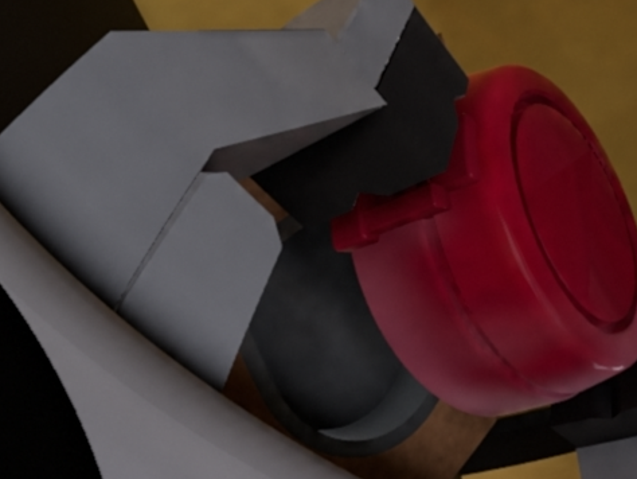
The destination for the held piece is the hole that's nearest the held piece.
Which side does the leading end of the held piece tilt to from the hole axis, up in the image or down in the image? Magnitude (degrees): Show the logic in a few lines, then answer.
Leading end at (458, 252)
10 mm back along its center line: (522, 228)
If it were straight, that would be at (520, 247)
The difference has a component of 19.3 px up in the image
At about 7.97 px/mm, that's 19.3 / 7.97 = 2.4 mm
Its rear end leans asin(2.4 / 10) = 14° that way, so its leading end points down in the image
Answer: 14° down
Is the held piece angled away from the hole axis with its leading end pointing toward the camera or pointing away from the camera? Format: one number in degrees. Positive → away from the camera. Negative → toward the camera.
-6
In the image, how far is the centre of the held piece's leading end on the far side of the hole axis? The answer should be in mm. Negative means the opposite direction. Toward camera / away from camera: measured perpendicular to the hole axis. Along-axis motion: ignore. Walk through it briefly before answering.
Leading end at (458, 252), hole at (359, 324)
Gap along the axis ≈ 37.5 mm
Pushed straight in, it lands at (296, 258)
Its miss has a component of 63.4 px toward the camera
Scale that way ≈ 4.42 px/mm
Offset = 63.4 / 4.42 = 14.3 mm
Answer: -14.3
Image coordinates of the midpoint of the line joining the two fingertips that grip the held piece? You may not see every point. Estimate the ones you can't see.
(522, 215)
